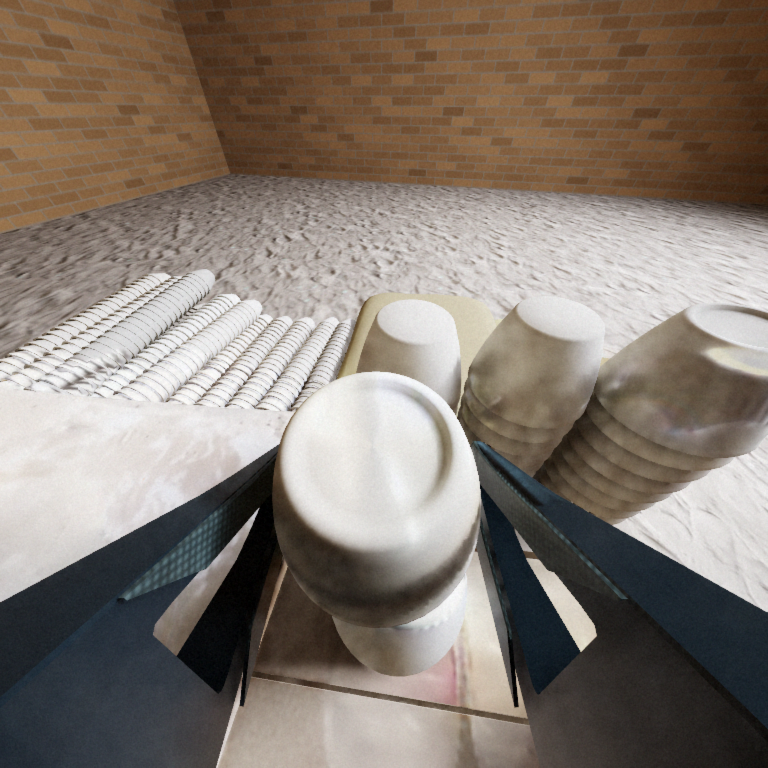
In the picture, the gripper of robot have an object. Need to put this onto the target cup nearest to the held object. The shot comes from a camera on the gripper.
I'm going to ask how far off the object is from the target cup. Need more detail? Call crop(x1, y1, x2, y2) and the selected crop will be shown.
crop(140, 320, 570, 750)
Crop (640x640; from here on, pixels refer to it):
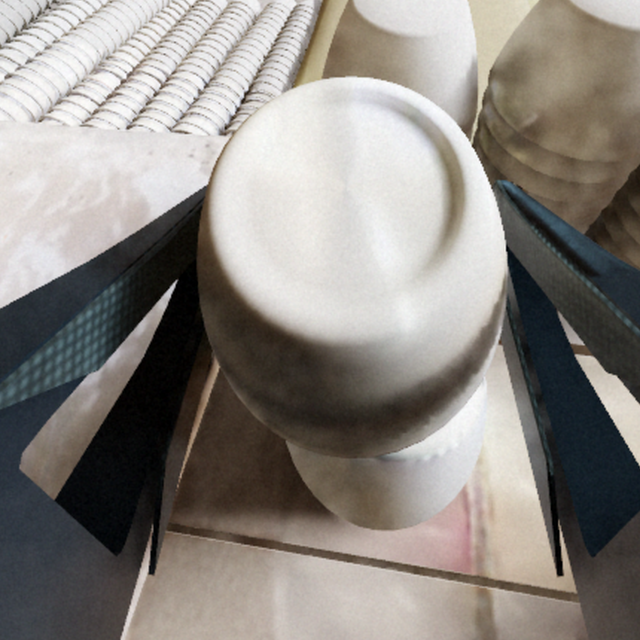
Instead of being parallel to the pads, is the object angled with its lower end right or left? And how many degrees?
right, 0.7°
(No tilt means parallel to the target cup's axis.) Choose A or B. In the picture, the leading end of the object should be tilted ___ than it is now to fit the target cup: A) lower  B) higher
A
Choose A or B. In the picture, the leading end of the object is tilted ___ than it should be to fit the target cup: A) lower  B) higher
B
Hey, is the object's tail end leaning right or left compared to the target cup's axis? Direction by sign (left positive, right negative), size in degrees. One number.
1.3
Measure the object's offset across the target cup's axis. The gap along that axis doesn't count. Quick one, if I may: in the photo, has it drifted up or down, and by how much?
Up, 13.0 mm
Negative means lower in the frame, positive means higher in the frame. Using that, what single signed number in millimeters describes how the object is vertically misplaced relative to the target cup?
+13.0 mm
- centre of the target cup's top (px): [390, 350]
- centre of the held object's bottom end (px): [356, 265]
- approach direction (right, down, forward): [0.00, 0.69, 0.72]
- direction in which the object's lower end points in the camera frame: [0.02, 0.60, 0.80]
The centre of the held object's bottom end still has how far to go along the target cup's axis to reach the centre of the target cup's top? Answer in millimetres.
Unclear from nearly end-on: roughly 15 to 28 mm. A side view would help.
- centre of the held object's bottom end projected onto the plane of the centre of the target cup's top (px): [356, 297]
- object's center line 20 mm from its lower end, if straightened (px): [355, 229]
